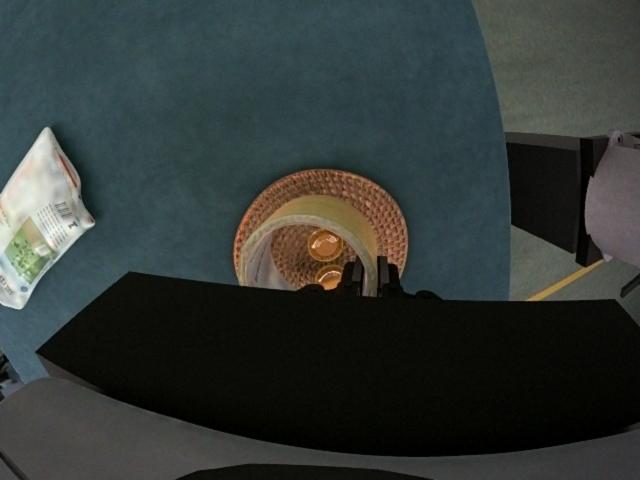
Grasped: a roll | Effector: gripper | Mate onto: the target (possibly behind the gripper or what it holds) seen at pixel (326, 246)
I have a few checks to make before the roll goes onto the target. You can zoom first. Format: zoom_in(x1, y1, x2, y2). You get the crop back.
zoom_in(200, 170, 400, 370)
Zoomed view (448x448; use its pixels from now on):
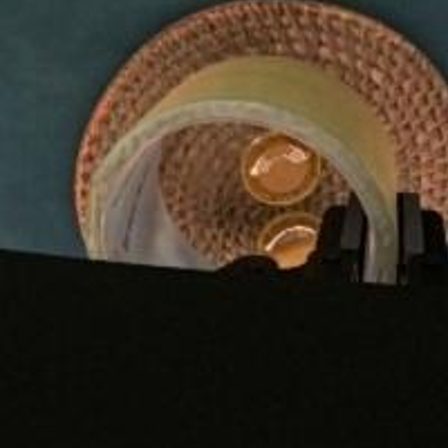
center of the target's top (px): [282, 170]
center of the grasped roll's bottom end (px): [266, 182]
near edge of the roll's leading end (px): [223, 60]
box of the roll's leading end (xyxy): [142, 56, 396, 293]
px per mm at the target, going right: 2.7
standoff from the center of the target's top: 20.1 mm
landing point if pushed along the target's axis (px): [259, 163]

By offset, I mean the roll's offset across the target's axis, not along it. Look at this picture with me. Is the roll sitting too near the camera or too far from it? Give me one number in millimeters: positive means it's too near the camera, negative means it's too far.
+5.6 mm

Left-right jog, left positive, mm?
-7.0 mm

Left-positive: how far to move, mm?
-7.0 mm

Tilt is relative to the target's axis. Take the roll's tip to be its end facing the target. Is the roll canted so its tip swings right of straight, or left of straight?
Right

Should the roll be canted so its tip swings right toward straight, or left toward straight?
Left
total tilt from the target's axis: 16°
